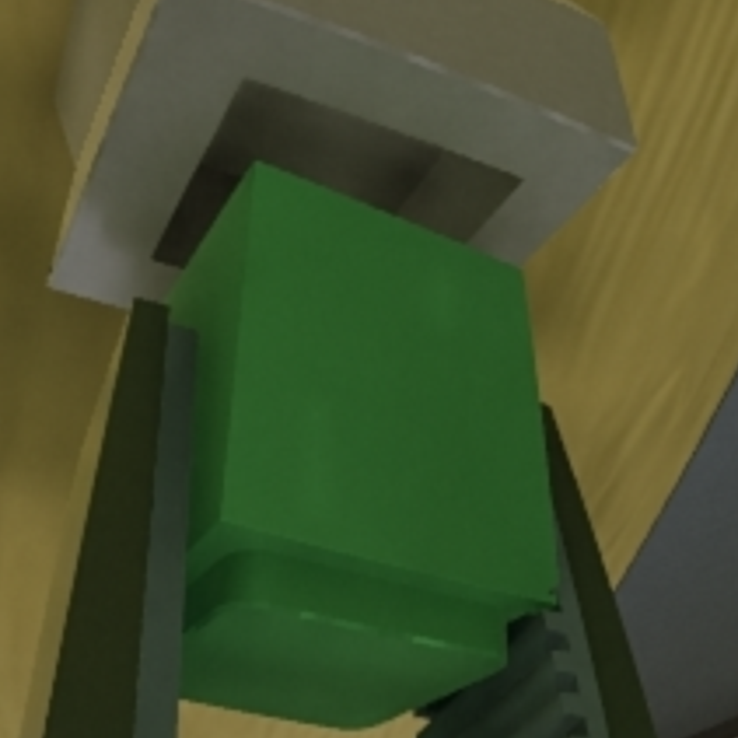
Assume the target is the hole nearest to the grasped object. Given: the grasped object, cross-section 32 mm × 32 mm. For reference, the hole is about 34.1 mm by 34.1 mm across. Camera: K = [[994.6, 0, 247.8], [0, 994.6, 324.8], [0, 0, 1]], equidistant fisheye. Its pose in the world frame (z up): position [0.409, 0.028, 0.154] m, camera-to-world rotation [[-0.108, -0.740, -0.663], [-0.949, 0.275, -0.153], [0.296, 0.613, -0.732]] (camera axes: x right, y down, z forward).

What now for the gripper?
Swing the grasped object's rear end 4.5° away from the viewer, pivoting on its leading end. Turn it 3.5° anticlockwise, as seen from its rear end. Then guide it straight in.
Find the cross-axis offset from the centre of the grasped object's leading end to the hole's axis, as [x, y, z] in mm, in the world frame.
[0.0, 0.1, 0.0]
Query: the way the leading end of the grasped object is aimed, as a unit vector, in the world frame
[0.16, -0.38, -0.91]
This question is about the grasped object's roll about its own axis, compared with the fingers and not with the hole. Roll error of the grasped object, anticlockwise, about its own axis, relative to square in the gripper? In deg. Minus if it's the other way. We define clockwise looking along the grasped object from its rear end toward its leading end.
-6.2
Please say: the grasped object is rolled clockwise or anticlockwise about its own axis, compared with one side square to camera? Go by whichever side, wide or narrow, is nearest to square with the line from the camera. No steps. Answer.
Clockwise
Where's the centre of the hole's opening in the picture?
[326, 220]
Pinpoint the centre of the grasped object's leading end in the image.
[323, 303]
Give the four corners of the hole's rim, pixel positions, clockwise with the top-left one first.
[243, 77], [525, 179], [387, 329], [149, 259]
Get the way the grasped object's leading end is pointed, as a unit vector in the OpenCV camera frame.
[0.07, -0.78, 0.62]
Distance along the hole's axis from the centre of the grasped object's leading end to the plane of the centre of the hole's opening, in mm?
12.2 mm
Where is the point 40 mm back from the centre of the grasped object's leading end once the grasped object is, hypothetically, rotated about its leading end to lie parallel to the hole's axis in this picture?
[305, 655]
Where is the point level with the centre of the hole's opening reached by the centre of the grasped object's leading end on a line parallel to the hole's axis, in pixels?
[327, 220]
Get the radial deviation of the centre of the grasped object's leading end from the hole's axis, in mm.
0.1 mm
